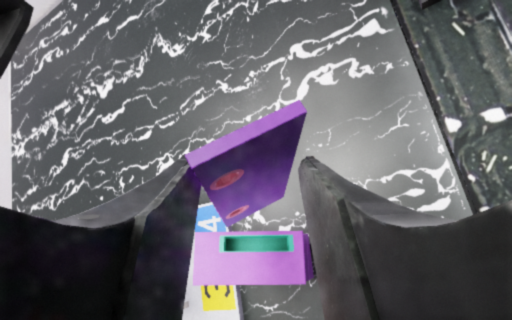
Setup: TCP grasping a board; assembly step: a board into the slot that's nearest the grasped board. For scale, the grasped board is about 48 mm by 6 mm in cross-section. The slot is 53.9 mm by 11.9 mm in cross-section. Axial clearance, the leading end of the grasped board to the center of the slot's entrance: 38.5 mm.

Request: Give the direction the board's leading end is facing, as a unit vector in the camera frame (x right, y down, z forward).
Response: [0.01, 0.36, 0.93]

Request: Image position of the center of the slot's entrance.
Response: (256, 243)

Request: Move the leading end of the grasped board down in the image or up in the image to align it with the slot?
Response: down

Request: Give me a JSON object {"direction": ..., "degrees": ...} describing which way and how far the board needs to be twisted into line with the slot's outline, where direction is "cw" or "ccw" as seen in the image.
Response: {"direction": "cw", "degrees": 28}

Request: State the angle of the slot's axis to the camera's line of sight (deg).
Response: 6°

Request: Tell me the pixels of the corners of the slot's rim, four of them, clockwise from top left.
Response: (224, 236), (288, 235), (289, 250), (223, 251)

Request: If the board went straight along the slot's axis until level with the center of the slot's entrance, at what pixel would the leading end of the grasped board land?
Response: (254, 218)

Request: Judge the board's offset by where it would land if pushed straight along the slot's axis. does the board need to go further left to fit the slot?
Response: no

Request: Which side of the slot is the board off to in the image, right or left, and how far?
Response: Left, 1.6 mm

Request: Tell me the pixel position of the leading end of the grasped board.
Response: (253, 208)
